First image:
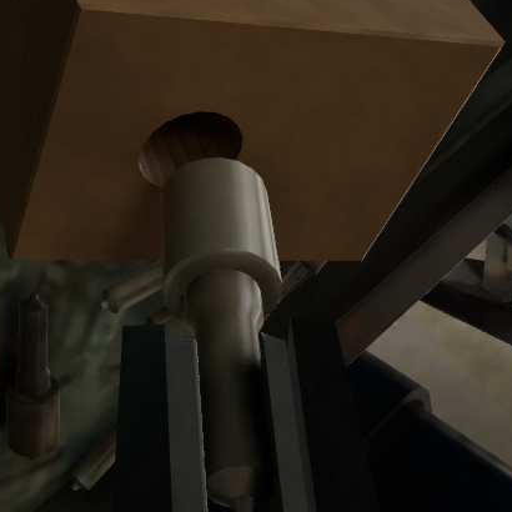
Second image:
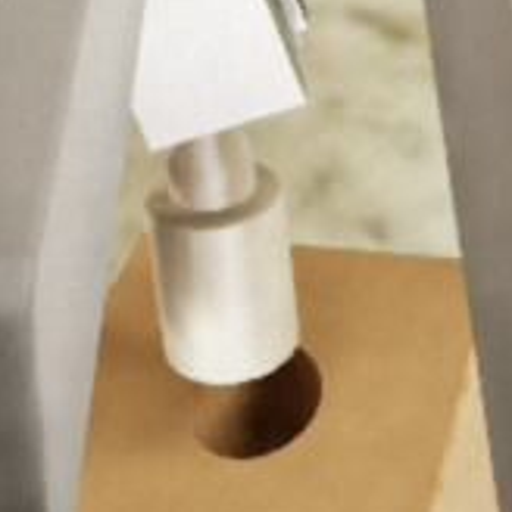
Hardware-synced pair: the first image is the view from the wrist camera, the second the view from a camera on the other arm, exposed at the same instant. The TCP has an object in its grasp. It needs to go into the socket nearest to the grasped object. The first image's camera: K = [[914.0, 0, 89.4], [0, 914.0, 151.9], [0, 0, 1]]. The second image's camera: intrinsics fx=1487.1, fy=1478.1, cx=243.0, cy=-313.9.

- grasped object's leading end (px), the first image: [212, 197]
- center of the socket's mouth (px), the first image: [190, 152]
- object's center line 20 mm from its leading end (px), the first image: [223, 312]
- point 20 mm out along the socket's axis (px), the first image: [235, 264]
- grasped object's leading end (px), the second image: [232, 342]
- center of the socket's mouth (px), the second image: [254, 397]
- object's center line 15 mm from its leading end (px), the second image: [215, 209]
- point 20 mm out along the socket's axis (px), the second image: [204, 257]
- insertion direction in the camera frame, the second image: [0.25, 0.89, 0.39]
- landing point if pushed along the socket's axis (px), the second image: [252, 401]
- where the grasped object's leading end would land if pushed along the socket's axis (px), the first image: [194, 152]

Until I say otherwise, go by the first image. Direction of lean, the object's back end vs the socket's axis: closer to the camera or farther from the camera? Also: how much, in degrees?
11° closer

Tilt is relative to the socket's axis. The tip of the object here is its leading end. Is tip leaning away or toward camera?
away

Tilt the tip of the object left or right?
Left

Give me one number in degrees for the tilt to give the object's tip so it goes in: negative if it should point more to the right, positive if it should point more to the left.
+11°

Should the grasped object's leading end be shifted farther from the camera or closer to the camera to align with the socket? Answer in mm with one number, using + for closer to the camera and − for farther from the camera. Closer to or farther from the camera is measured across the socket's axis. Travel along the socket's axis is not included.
0

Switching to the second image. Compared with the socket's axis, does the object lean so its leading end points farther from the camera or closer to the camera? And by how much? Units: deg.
10° closer
